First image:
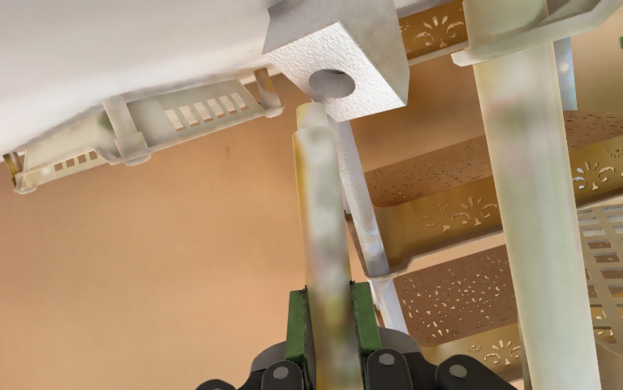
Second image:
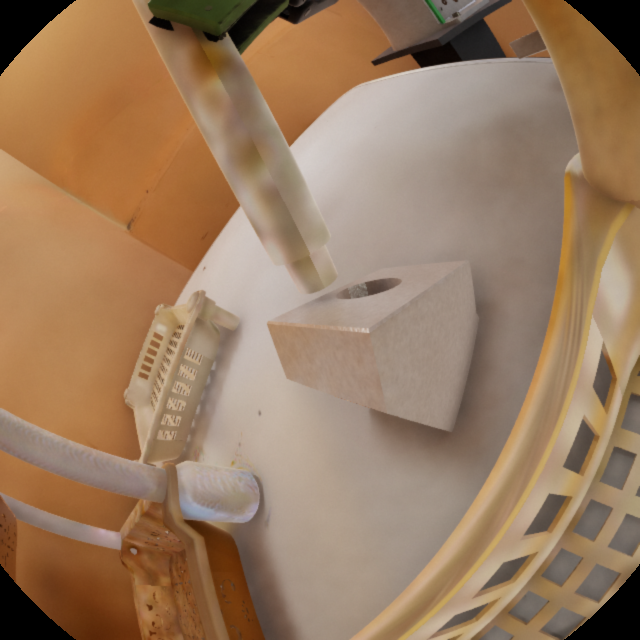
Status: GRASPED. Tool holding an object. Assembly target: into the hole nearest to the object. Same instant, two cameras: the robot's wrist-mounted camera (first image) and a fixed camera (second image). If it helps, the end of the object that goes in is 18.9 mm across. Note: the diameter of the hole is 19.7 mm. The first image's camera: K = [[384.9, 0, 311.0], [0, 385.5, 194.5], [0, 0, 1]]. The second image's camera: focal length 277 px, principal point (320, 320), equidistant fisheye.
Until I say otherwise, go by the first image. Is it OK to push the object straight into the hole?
Not yet. Tilt the object's tail end 15.3 deg left and 8.8 deg towards the camera, pivoting on its leading end. Move the object 7.2 mm right and 13.9 mm towards the camera. Then push it straight in.
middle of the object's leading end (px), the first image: (310, 108)
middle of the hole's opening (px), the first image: (331, 84)
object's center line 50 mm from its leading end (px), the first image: (322, 218)
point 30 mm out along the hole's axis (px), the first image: (321, 147)
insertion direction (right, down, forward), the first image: [0.16, -0.93, 0.34]
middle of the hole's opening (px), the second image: (368, 287)
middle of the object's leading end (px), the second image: (318, 281)
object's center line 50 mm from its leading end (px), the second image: (242, 133)
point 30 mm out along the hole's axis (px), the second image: (340, 187)
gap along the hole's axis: 4.6 mm
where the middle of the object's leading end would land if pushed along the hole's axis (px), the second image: (322, 295)
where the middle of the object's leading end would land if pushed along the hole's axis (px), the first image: (312, 99)
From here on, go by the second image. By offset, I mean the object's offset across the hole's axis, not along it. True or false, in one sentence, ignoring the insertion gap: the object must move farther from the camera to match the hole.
False, it must not move farther from the camera.
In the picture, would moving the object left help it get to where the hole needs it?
No
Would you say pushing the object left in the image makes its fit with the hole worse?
Yes
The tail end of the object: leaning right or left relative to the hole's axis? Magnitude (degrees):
left, 8.1 deg
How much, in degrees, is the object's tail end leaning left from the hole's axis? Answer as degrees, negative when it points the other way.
8.1
